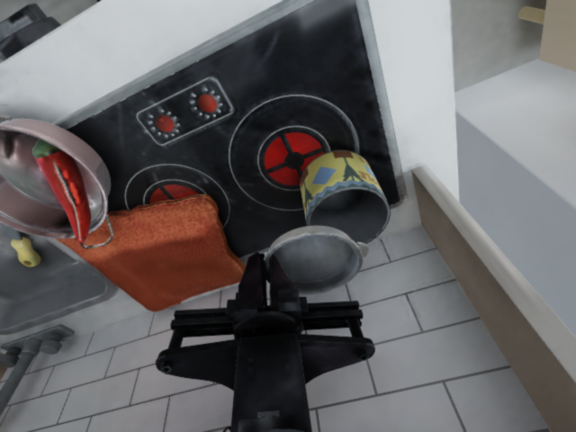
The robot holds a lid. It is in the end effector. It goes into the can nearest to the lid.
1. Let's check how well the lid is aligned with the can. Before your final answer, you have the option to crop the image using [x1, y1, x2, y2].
[150, 130, 390, 370]
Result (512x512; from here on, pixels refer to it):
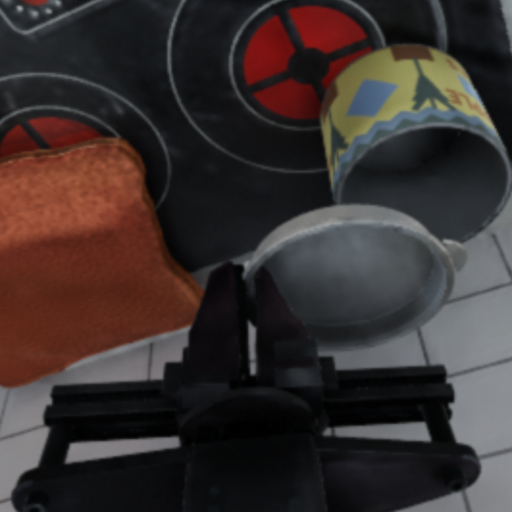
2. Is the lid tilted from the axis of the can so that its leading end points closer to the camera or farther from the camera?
Closer
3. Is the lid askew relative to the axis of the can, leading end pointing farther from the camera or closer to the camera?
Closer
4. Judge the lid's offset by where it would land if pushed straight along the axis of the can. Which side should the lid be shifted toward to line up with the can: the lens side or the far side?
the far side
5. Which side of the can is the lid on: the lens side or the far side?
the lens side
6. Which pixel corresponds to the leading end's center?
(343, 268)
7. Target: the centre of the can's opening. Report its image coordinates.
(423, 194)
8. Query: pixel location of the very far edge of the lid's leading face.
(360, 318)
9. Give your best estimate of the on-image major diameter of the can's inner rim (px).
170
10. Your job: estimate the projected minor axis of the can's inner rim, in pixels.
119
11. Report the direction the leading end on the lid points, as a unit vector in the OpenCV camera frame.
[-0.07, -0.69, 0.72]
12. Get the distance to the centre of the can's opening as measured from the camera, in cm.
23.1 cm
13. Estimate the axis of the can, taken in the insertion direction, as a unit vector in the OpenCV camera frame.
[-0.07, -0.65, 0.75]
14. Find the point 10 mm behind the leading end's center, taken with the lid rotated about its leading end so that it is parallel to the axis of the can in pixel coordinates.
(347, 293)
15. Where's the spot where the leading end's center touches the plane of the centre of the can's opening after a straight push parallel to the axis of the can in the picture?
(331, 197)
